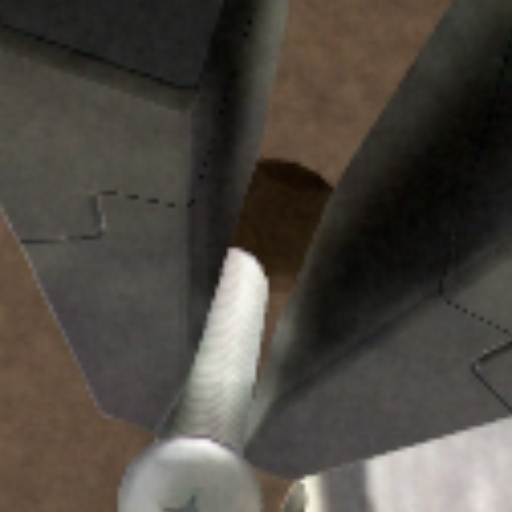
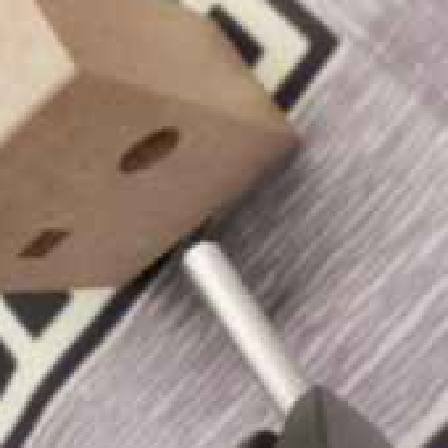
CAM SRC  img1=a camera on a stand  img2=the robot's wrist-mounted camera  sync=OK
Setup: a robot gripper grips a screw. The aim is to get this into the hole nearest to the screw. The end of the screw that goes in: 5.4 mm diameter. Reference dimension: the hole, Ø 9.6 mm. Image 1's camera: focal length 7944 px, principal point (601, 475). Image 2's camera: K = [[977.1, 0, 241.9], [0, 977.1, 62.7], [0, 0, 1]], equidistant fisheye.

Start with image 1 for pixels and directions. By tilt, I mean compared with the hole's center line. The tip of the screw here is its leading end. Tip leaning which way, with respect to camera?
Away from the camera.

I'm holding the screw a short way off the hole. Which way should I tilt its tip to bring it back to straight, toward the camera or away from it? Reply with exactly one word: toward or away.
toward

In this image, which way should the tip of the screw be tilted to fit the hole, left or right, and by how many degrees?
Right, 2.8 degrees

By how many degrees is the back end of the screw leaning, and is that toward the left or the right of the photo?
2.8°, toward the right.

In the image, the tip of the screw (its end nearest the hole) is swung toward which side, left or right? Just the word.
left

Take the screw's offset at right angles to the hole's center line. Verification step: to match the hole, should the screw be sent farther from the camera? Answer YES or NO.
YES

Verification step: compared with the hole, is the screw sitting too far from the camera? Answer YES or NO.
NO

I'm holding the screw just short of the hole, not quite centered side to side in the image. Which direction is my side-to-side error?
Leftward.

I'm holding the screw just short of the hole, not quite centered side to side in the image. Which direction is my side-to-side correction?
Rightward.

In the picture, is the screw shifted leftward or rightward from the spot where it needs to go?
It's shifted leftward.
